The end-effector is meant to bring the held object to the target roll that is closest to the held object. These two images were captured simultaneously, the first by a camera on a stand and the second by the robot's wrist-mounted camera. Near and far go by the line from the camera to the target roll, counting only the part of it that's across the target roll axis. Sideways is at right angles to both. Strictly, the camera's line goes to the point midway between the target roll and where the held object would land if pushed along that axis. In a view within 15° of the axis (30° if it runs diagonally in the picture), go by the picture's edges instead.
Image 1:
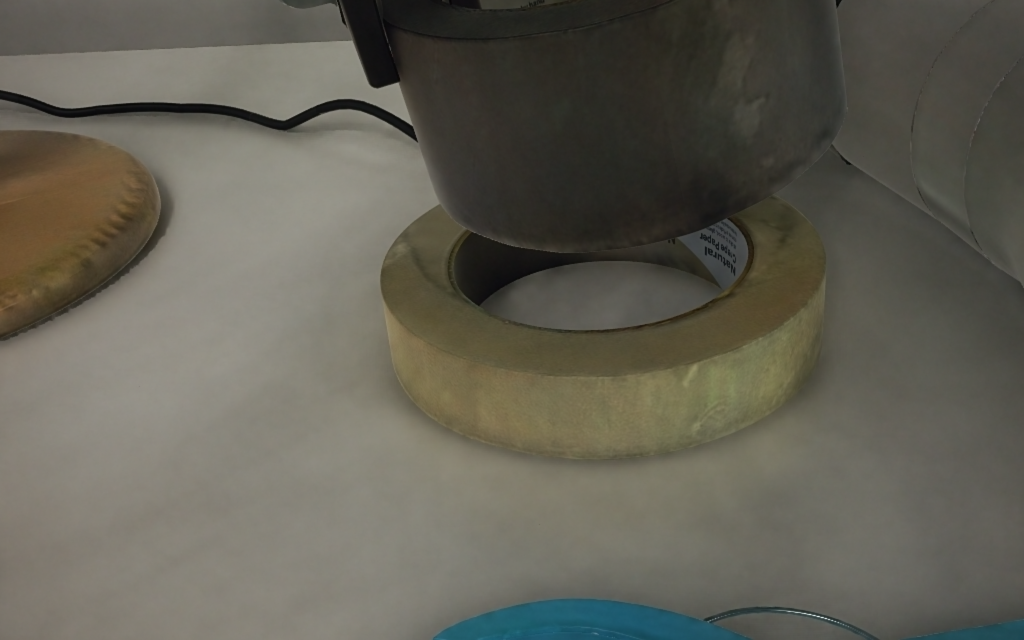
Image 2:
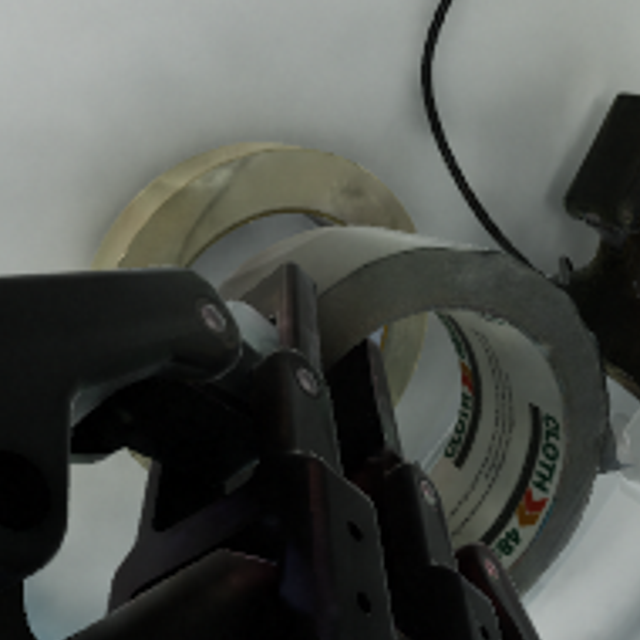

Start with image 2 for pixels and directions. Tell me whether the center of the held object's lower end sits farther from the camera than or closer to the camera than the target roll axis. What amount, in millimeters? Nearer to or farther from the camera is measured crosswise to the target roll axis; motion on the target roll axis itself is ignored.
farther, 8.6 mm
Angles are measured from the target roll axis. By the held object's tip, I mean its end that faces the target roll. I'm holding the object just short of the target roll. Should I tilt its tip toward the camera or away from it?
Toward the camera.
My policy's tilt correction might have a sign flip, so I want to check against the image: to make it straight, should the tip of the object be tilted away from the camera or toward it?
The tip should be tilted toward the camera.
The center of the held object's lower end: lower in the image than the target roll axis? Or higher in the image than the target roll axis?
lower
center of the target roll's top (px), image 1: [598, 251]
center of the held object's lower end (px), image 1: [634, 136]
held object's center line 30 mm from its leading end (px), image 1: [609, 22]
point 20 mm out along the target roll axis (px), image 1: [594, 182]
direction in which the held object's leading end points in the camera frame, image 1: [0.25, 0.79, 0.55]
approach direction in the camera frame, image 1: [0.08, 0.86, 0.51]
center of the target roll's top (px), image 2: [281, 337]
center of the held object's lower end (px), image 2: [342, 411]
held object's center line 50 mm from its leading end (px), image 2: [432, 482]
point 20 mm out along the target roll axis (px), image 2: [313, 359]
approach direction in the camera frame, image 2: [-0.44, -0.23, 0.87]
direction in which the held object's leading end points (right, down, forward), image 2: [-0.30, -0.14, 0.94]
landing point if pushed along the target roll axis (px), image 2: [286, 368]
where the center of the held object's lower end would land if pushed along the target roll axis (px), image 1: [638, 256]
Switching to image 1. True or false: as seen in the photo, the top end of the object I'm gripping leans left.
True
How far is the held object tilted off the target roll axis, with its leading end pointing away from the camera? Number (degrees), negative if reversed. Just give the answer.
4
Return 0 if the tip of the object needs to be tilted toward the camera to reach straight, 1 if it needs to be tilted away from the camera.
0
